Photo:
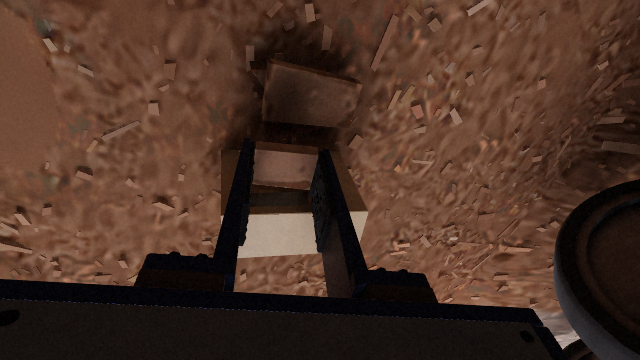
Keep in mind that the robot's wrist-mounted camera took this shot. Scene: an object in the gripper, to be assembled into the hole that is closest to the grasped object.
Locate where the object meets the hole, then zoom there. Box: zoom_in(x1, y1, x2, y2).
zoom_in(210, 120, 360, 270)
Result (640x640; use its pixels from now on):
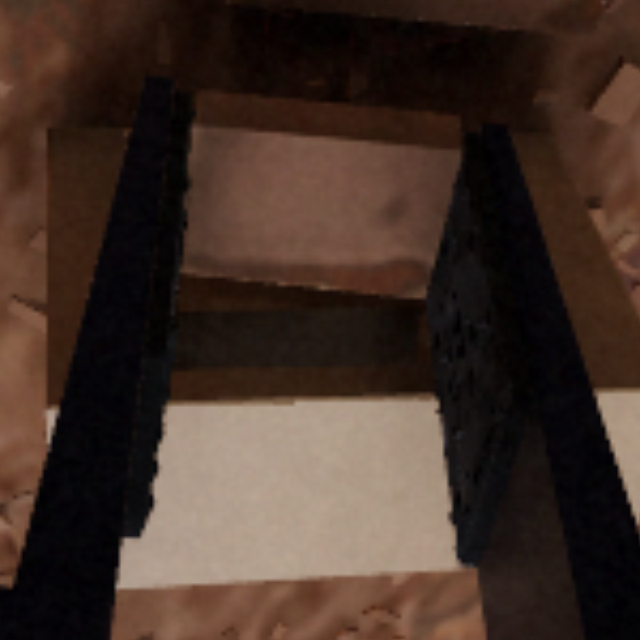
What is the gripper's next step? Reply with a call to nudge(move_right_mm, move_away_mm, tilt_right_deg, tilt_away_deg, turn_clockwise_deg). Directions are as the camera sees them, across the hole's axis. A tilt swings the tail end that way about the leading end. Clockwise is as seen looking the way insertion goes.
nudge(-0.2, -2.2, 0, 2, -9)
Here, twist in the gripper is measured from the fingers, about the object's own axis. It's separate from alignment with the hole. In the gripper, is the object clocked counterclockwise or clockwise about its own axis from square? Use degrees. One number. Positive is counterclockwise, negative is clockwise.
-1.5
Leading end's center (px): (301, 271)
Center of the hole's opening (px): (292, 337)
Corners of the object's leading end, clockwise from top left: (177, 242), (424, 262), (426, 300), (171, 279)
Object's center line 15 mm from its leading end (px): (312, 177)
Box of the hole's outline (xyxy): [145, 307, 439, 370]
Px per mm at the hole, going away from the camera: 4.7
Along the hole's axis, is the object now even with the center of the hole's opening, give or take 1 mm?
No
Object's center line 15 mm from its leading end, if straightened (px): (311, 174)
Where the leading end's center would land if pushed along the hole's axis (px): (295, 327)
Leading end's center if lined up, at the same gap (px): (298, 280)
